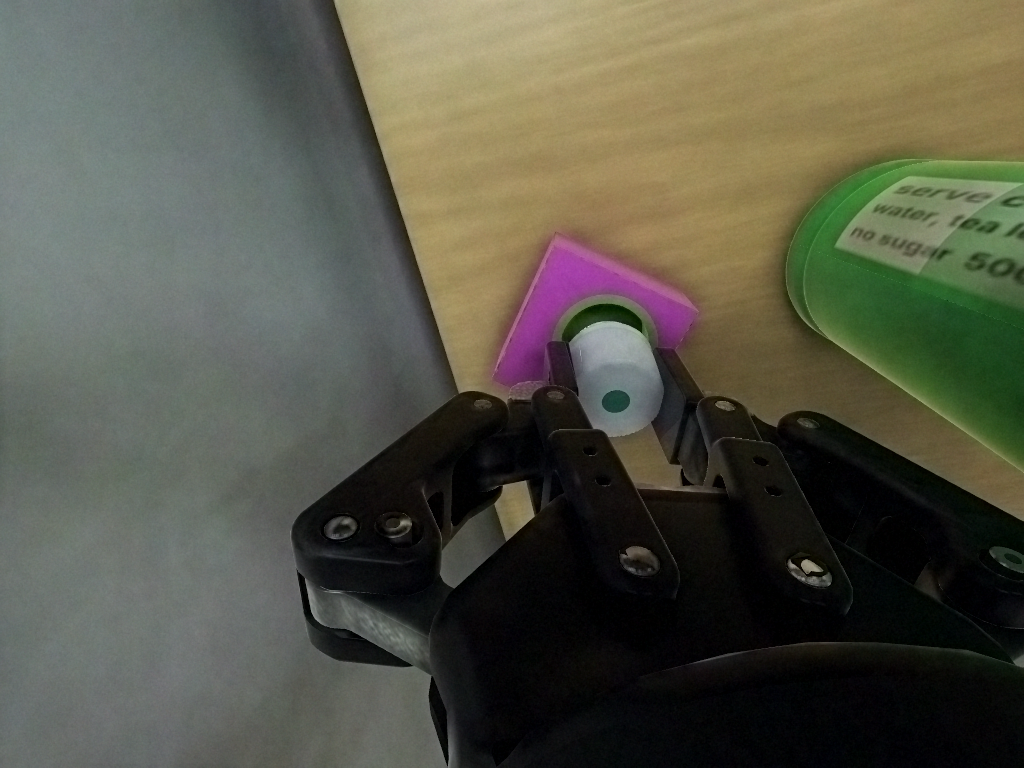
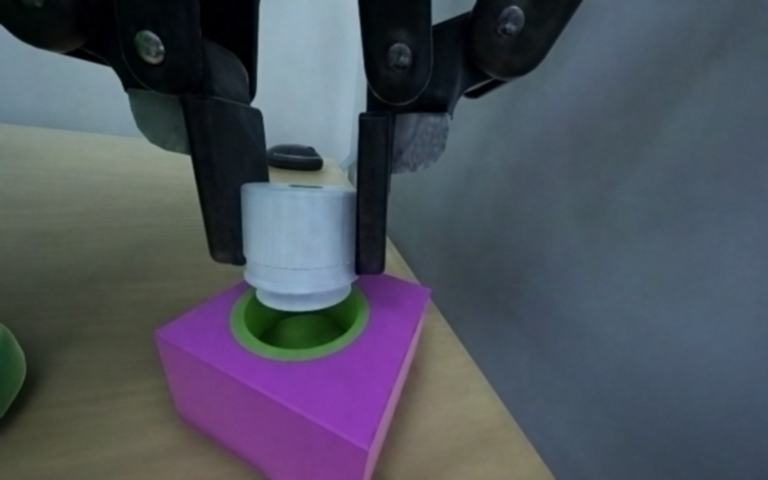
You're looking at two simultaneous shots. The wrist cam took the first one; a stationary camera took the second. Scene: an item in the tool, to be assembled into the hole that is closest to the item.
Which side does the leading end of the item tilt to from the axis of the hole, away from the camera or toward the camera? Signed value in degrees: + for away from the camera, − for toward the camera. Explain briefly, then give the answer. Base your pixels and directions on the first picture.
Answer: Leading end at (605, 353)
20 mm back along its center line: (612, 385)
If it were straight, that would be at (609, 375)
The difference has a component of 10.9 px away from the camera
At about 2.86 px/mm, that's 10.9 / 2.86 = 3.8 mm
Its rear end leans asin(3.8 / 20) = 11° that way, so its leading end points toward the camera
Answer: -11
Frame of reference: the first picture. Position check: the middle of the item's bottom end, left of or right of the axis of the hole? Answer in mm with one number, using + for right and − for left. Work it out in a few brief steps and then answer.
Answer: Leading end at (605, 353), hole at (604, 346)
Gap along the axis ≈ 5.7 mm
Pushed straight in, it lands at (604, 347)
Its miss has a component of 0.6 px left
Scale that way ≈ 2.81 px/mm
Offset = 0.6 / 2.81 = 0.2 mm
Answer: -0.2
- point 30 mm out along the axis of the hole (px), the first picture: (610, 379)
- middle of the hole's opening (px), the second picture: (305, 305)
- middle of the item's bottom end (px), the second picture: (306, 288)
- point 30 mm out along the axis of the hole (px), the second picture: (307, 208)
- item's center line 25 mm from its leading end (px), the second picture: (306, 200)
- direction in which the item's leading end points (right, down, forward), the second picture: [-0.07, 0.97, 0.24]
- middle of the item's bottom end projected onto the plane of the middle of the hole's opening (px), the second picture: (305, 304)
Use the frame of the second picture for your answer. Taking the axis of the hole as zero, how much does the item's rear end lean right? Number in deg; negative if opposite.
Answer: -1
